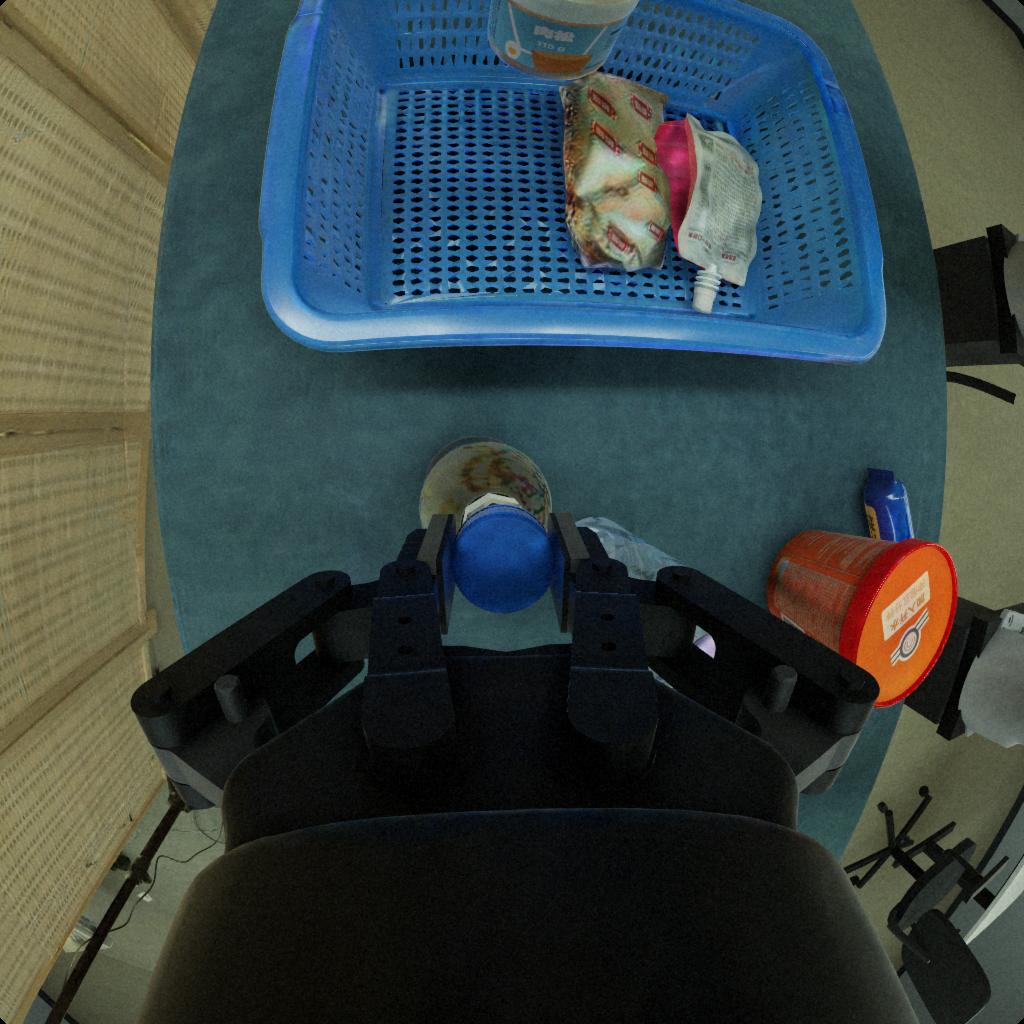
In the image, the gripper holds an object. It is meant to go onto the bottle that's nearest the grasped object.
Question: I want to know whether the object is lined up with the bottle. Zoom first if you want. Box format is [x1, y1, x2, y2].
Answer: [420, 460, 610, 650]
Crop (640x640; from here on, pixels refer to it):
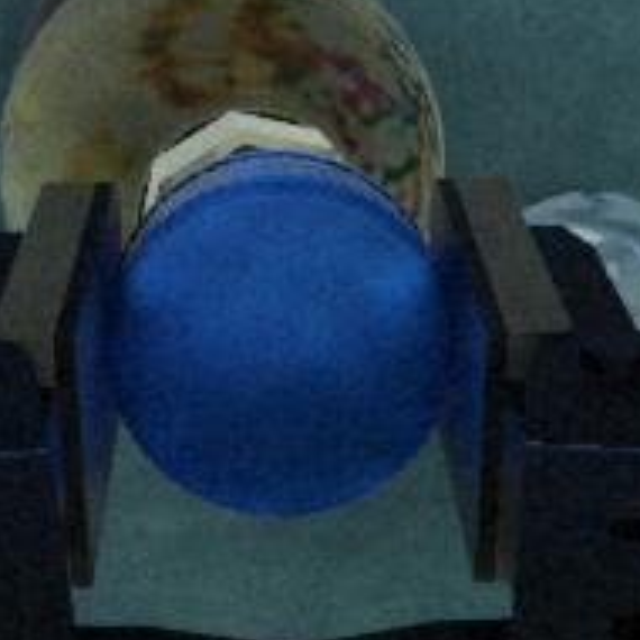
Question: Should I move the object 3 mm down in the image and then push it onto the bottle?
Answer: No. That move goes the wrong way. Swing the object's rear end 5 deg right and 3 deg down in the image, pivoting on its leading end. Shift the object 3 mm up in the image. Then push it straight on.
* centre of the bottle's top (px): (262, 252)
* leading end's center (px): (276, 311)
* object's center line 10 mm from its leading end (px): (279, 333)
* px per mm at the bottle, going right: 9.9
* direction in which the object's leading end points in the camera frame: [-0.04, -0.12, 0.99]
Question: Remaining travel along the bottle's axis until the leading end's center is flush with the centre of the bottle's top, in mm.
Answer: Unclear when looking along the axis: probably 0 to 16 mm. A side view would settle it.
